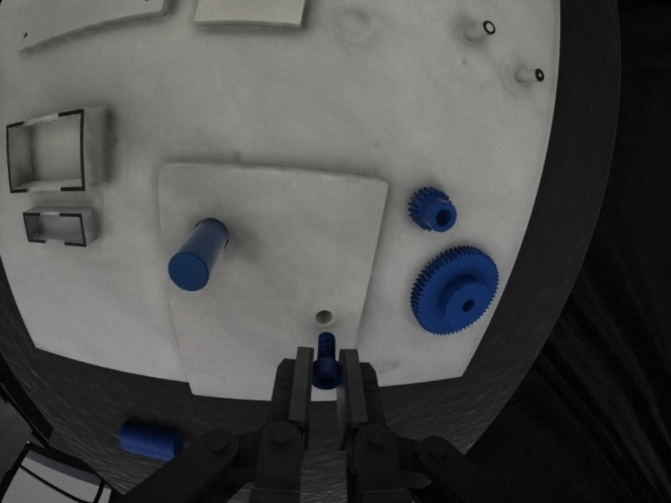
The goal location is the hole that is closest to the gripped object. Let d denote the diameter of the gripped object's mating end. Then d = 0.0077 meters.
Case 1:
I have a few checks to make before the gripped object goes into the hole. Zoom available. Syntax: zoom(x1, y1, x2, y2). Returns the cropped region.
zoom(270, 280, 420, 430)
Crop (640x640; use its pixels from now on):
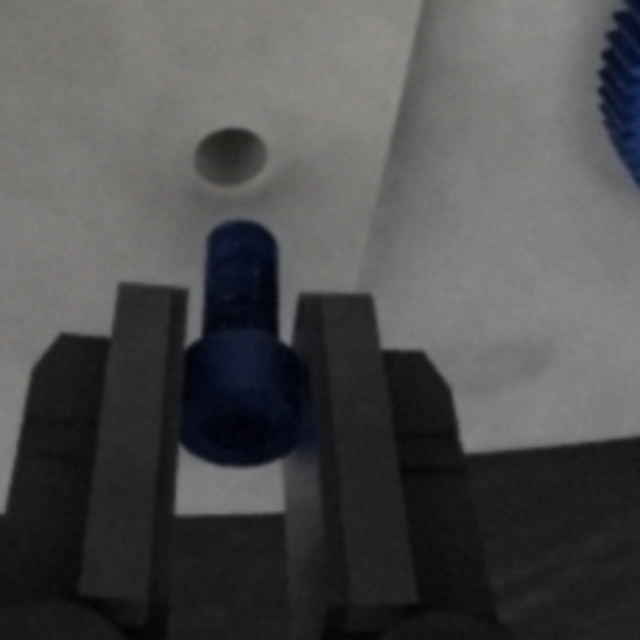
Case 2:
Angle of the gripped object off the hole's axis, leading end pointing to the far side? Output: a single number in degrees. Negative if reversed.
2
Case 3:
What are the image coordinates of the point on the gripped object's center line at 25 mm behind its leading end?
(238, 418)
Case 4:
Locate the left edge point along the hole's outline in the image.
(195, 165)
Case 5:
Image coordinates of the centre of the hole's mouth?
(230, 158)
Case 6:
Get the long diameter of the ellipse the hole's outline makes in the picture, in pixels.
72 px
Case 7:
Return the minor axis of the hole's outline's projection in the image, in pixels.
56 px
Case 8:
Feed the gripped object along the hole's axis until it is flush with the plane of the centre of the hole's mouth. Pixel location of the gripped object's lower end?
(219, 128)
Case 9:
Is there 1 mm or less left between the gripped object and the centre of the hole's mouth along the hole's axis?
no
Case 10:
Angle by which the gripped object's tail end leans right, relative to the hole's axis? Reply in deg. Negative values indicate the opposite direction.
-8
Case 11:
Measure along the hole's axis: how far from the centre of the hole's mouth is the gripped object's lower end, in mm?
22 mm
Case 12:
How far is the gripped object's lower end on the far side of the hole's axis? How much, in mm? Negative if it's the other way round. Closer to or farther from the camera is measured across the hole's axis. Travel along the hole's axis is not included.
-5
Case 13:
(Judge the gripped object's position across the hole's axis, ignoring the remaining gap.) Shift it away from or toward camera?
Away
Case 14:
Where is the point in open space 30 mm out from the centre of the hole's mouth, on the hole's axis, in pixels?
(265, 327)
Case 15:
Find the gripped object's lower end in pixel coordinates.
(242, 244)
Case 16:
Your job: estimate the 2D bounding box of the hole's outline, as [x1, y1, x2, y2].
[194, 129, 266, 186]
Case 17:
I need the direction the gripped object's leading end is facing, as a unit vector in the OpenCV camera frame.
[-0.01, -0.41, 0.91]
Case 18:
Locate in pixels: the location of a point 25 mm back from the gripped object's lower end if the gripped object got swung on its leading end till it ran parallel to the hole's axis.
(278, 417)
